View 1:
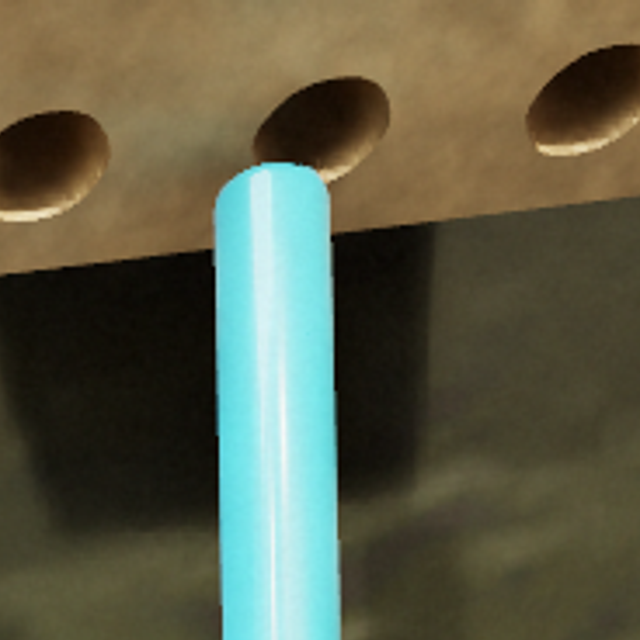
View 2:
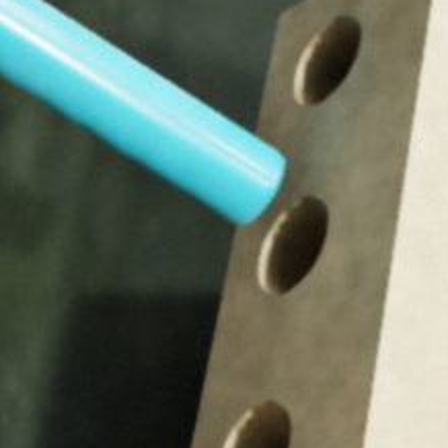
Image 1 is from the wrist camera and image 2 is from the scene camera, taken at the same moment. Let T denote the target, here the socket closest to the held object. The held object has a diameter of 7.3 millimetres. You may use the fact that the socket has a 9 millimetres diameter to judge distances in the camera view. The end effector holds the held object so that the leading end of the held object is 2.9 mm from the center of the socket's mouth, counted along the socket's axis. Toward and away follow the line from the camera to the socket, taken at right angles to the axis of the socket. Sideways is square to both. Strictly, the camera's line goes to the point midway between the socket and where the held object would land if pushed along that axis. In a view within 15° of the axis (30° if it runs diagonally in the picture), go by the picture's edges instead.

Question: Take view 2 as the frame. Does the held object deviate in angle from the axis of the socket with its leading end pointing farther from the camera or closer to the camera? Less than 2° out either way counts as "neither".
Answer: Closer
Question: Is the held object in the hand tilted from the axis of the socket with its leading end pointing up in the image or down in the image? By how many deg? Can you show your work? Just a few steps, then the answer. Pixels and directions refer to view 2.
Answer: Leading end at (265, 194)
20 mm back along its center line: (64, 66)
If it were straight, that would be at (67, 87)
The difference has a component of 18.5 px up in the image
At about 12.05 px/mm, that's 18.5 / 12.05 = 1.5 mm
Its tail end leans asin(1.5 / 20) = 4° that way, so its leading end points down in the image
So: Down, 4°
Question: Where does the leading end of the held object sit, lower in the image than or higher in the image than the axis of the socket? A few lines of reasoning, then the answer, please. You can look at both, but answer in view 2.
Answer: Leading end at (265, 194), socket at (292, 245)
Gap along the axis ≈ 2.9 mm
Pushed straight in, it lands at (292, 209)
Its miss has a component of 32.1 px up in the image
Scale that way ≈ 11.95 px/mm
Offset = 32.1 / 11.95 = 2.7 mm
So: Higher
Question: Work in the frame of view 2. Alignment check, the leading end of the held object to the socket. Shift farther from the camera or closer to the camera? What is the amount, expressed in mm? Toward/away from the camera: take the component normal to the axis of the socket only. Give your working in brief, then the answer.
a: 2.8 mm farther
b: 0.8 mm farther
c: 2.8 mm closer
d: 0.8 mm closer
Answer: View 2: leading end at (265, 194), socket at (292, 245)
View 1: leading end at (271, 190), socket at (321, 133)
Let g be the gap along the axis, d the offset away from view 2's camera, and s the offset downward in view 2
s ≈ -2.7 mm
In view 2 it looks 3.9 mm out along the axis: 0.87 g + 0.49 d = 3.9
In view 1 it looks -3.8 mm across the axis (right is positive): -0.84 d + 0.55 s = -3.8
Solving: g = 2.9 mm, d = 2.8 mm
So: c
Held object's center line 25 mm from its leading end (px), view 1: (279, 567)
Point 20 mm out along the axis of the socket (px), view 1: (393, 405)
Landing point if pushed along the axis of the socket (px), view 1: (261, 151)
